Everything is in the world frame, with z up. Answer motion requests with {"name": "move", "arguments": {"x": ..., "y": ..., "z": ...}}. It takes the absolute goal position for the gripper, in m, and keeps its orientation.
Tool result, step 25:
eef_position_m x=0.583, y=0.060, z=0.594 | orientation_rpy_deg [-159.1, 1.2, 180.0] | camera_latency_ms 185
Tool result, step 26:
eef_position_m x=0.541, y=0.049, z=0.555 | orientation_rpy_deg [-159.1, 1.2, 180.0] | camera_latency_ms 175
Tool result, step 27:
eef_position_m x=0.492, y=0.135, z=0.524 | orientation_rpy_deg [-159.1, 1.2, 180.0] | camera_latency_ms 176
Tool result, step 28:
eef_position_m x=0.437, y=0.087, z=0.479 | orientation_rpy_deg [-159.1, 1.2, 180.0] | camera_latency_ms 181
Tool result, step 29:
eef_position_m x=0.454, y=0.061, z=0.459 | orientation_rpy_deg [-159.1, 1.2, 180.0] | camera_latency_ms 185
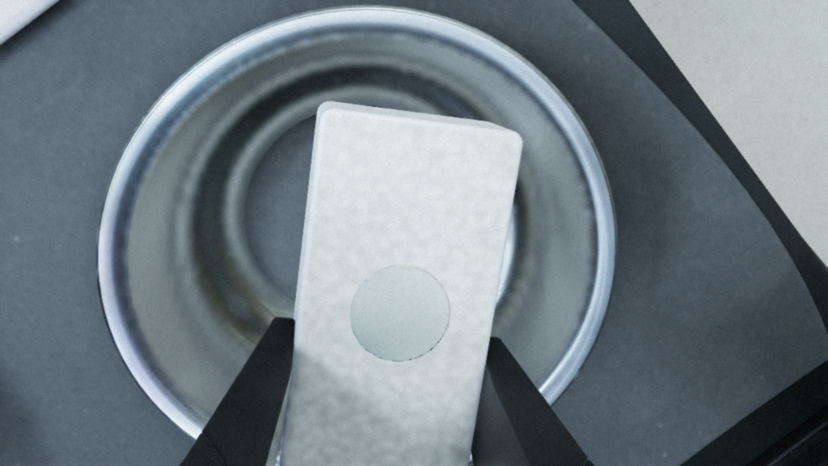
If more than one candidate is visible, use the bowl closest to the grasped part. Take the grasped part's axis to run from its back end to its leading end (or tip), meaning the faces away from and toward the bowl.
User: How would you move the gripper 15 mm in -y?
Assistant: {"name": "move", "arguments": {"x": 0.454, "y": 0.046, "z": 0.459}}
